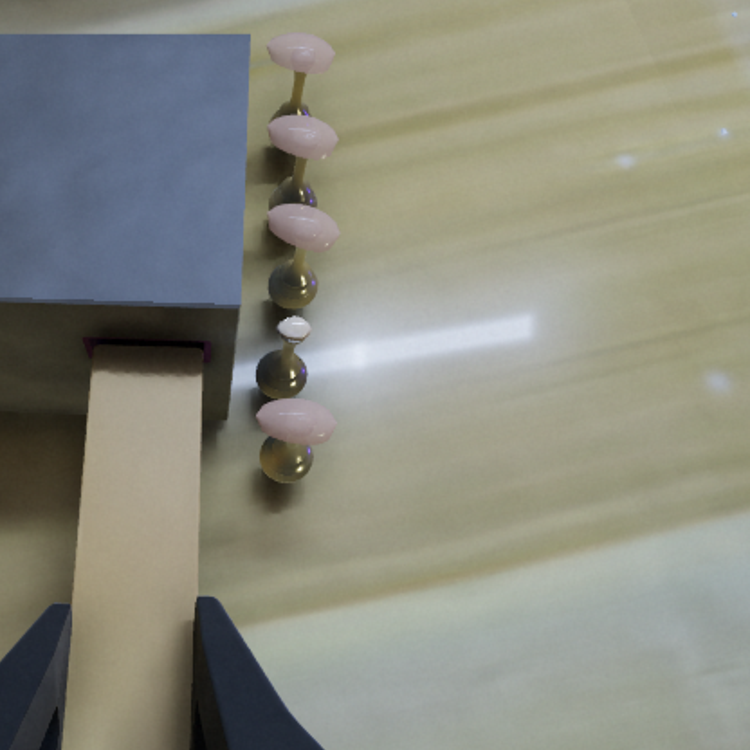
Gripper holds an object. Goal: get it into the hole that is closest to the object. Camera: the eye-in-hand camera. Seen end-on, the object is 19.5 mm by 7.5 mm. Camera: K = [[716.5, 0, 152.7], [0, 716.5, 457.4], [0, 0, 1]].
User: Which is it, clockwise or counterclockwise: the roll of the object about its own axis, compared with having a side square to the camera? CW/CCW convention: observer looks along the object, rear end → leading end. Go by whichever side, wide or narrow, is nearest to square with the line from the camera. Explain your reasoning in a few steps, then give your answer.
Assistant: Across its leading end, its midline runs from x=94, y=353 to x=202, y=356
Square to the camera, that would run from x=94, y=352 to x=202, y=358
So it's rolled about 3° counterclockwise
So: Counterclockwise
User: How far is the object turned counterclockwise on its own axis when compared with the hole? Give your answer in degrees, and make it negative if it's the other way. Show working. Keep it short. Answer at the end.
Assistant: Across its leading end, its midline runs from x=94, y=353 to x=202, y=356
Matched to the hole, that would run from x=95, y=354 to x=202, y=355
So it's rolled about 2° clockwise
So: -2
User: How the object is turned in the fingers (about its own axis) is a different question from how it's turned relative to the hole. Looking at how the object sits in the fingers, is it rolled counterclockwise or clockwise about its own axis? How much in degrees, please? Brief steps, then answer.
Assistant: Across its leading end, its midline runs from x=94, y=353 to x=202, y=356
Square in the fingers, that would run from x=94, y=352 to x=202, y=357
So it's rolled about 2° counterclockwise
So: Counterclockwise, 2°
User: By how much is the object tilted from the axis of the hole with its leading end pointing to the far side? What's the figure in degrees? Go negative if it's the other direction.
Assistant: 5
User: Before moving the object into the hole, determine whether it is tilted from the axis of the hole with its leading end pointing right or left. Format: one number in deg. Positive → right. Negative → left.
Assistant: -1
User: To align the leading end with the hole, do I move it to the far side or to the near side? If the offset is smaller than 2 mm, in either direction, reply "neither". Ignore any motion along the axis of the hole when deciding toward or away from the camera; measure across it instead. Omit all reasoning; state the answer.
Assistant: neither
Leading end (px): x=148, y=355
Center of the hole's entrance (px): x=147, y=350
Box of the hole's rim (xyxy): [88, 337, 204, 361]
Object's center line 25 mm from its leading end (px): x=141, y=485
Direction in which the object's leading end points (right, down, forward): [0.04, -0.93, 0.36]
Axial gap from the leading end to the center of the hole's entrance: 1.1 mm
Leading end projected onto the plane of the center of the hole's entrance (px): x=148, y=349
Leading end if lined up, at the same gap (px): x=147, y=355
